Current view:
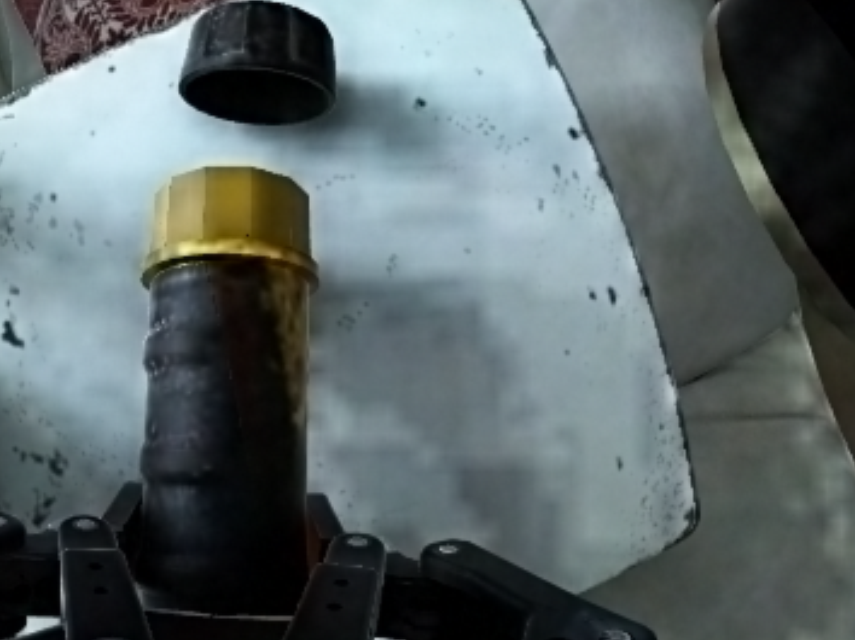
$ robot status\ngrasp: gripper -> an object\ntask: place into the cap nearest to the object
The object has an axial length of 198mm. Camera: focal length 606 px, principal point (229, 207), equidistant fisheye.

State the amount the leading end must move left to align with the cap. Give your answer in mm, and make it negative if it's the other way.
-4.8
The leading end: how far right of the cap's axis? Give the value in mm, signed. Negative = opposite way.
-4.8
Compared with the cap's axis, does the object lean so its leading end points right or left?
Left
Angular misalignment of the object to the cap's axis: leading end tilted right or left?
Left
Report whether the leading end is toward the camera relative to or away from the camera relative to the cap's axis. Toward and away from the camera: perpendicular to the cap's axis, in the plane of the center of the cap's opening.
Toward
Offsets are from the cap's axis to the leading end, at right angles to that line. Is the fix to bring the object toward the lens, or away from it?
Away from the lens, 8.6 mm.
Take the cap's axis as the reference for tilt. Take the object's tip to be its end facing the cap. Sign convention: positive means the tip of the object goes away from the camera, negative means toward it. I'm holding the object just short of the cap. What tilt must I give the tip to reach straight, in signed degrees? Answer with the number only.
-14
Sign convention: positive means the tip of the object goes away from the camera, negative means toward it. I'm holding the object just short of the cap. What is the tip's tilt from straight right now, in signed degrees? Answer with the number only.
14
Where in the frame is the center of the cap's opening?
(256, 99)
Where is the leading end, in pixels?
(232, 203)
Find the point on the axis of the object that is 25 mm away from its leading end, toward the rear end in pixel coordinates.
(230, 282)
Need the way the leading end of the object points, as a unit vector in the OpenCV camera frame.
[0.02, -0.90, 0.43]
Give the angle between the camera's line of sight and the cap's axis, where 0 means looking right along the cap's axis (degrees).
68 degrees
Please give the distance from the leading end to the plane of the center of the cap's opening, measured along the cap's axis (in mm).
37.2 mm
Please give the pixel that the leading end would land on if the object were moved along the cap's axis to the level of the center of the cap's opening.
(242, 87)
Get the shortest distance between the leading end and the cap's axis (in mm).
9.8 mm
